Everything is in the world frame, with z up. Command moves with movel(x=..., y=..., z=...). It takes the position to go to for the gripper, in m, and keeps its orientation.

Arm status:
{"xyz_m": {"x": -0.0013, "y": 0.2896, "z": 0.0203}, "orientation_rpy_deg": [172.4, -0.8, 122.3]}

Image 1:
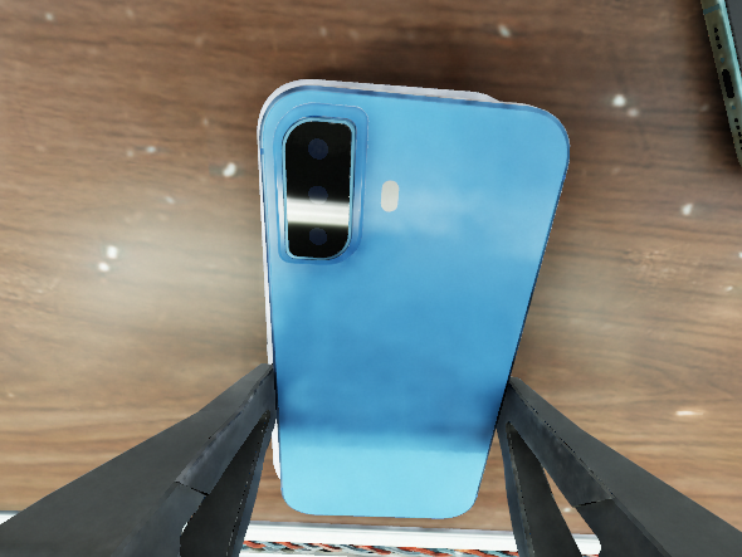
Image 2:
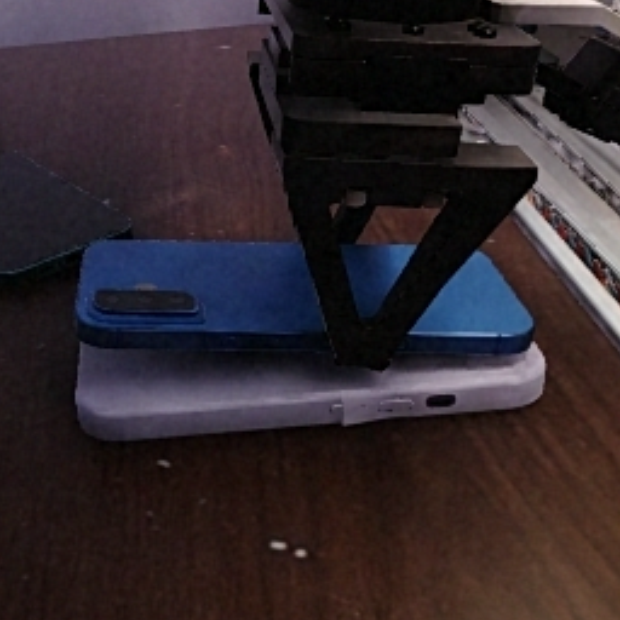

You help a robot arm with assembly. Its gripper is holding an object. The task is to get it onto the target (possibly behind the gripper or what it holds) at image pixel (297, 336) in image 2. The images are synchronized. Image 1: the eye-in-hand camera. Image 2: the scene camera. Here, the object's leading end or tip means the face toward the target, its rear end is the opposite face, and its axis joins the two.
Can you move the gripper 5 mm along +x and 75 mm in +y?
movel(x=0.0037, y=0.3646, z=0.0203)
